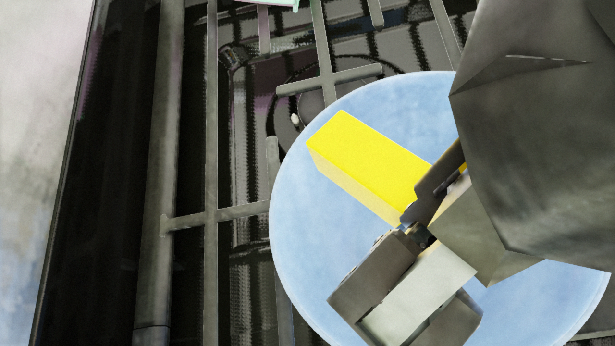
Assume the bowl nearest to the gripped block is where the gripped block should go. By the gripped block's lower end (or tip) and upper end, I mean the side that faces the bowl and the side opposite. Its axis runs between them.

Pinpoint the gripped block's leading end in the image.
(389, 193)
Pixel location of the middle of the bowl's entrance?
(425, 202)
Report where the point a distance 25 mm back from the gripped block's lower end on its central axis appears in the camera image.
(382, 165)
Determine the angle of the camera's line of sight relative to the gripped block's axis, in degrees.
31.2°
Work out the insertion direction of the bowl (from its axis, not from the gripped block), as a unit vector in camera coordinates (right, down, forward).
[0.21, 0.46, 0.86]
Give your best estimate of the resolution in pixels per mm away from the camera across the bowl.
1.8
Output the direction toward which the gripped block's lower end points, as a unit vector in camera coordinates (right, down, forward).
[0.27, 0.54, 0.80]
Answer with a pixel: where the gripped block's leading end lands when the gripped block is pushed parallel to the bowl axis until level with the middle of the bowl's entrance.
(391, 204)
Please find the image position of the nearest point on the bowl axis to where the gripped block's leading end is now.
(426, 191)
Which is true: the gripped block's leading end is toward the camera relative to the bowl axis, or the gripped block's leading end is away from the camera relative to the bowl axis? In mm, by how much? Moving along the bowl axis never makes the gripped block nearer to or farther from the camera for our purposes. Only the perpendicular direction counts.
away, 0.1 mm
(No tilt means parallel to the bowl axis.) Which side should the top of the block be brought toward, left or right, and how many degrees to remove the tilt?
Right, 3.5°
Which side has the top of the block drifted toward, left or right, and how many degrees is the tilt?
Left, 3.5°
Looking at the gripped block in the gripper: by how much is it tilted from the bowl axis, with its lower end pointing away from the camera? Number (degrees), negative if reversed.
-5.5
